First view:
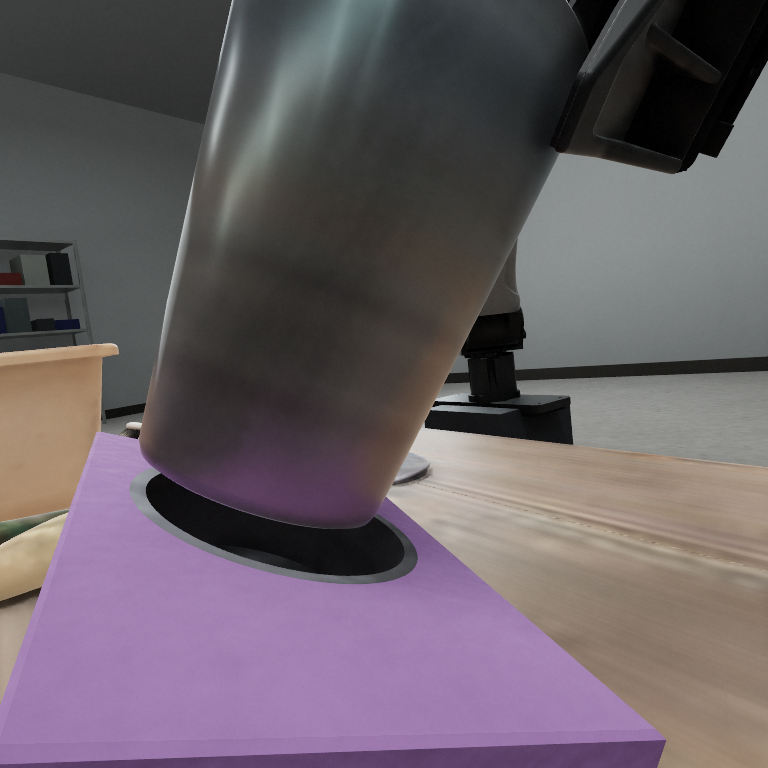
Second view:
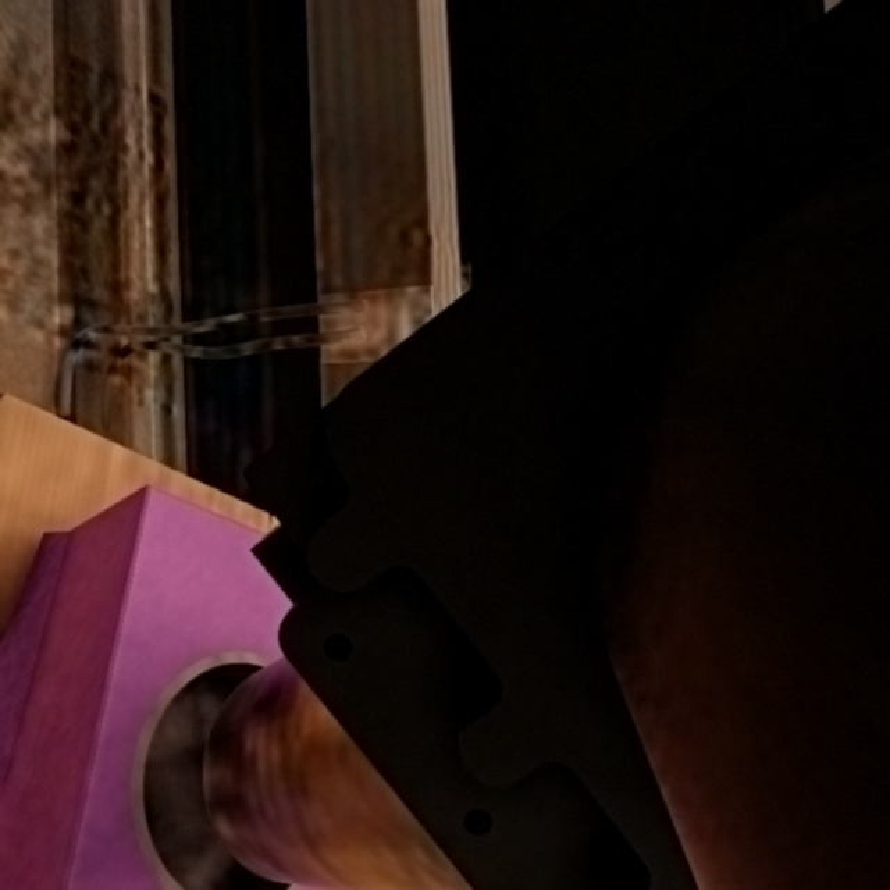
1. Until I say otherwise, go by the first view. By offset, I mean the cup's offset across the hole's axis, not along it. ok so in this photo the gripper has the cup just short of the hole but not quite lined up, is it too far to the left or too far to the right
too far to the left
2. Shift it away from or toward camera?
Away
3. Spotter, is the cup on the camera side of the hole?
Yes
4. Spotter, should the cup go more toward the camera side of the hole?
No
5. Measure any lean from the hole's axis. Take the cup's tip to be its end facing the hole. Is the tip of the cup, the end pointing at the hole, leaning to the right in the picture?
No
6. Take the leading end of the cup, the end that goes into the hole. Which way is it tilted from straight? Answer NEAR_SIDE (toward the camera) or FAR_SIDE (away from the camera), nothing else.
NEAR_SIDE
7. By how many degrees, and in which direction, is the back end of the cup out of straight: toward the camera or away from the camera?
2°, away from the camera
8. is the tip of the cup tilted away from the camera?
no
